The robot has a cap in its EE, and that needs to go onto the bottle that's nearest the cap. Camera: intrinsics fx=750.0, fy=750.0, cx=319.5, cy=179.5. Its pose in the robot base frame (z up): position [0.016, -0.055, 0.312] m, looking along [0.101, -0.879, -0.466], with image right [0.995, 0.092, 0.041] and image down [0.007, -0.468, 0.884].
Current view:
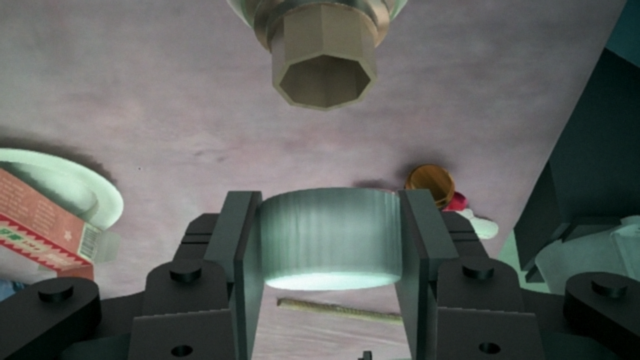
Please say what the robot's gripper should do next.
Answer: Swing the cap's tail end 13 degrees towards the camera, pivoting on its leading end. Then push it straight on.
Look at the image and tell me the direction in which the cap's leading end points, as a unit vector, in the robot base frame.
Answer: [-0.01, 0.23, -0.97]
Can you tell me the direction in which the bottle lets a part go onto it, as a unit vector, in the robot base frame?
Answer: [0.00, 0.00, -1.00]
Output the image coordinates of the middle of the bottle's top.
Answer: (325, 82)
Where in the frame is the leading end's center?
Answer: (330, 203)
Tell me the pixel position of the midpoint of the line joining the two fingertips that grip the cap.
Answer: (329, 245)
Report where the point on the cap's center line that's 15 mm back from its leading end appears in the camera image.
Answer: (333, 276)
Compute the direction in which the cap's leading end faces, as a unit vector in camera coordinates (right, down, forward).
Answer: [-0.03, -0.97, 0.25]
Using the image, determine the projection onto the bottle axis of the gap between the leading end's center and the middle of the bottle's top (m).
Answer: 0.0299 m
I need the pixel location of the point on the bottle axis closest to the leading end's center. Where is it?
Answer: (331, 203)
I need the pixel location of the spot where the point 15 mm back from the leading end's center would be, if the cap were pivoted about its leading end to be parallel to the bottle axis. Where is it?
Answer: (334, 272)
